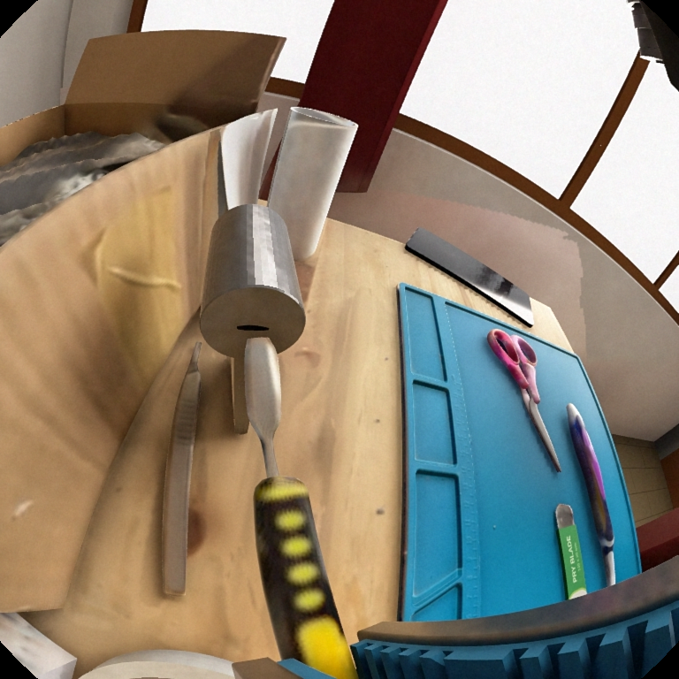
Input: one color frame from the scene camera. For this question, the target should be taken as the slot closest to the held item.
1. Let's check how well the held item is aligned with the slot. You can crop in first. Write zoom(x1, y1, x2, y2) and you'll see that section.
zoom(130, 170, 370, 410)
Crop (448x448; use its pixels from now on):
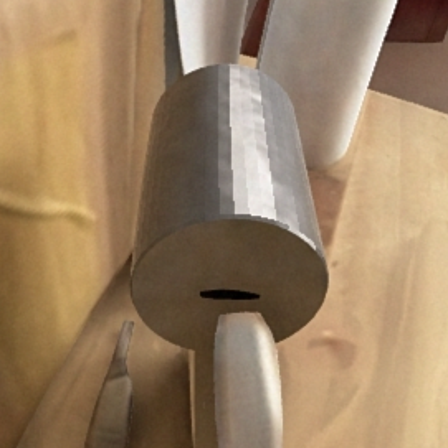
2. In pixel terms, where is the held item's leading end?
[240, 313]
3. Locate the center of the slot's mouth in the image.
[230, 294]
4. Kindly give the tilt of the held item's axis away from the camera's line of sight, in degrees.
47.1°
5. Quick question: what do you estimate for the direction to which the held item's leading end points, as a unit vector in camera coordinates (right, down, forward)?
[-0.25, -0.73, 0.64]
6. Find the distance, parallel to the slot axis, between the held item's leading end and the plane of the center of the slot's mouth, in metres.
0.0080 m
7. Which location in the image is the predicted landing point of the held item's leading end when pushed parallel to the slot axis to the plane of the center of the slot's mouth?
[237, 270]
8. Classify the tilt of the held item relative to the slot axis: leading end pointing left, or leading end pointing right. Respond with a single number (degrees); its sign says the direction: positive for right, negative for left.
-0.6
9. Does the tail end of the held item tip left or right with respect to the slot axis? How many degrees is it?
Right, 0.6°
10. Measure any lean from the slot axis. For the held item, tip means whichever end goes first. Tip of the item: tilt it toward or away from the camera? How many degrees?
Toward, 2.7°
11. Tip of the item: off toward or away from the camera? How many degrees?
Away, 2.7°
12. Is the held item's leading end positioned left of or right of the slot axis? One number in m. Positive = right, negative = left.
0.0013
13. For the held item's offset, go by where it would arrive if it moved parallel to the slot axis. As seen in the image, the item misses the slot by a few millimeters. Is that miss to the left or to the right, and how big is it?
To the right, 1.3 mm
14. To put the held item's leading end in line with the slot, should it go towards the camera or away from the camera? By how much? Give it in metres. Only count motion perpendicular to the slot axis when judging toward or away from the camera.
Away, 0.0049 m
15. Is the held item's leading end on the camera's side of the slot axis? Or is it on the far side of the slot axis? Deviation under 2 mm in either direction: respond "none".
Camera's side
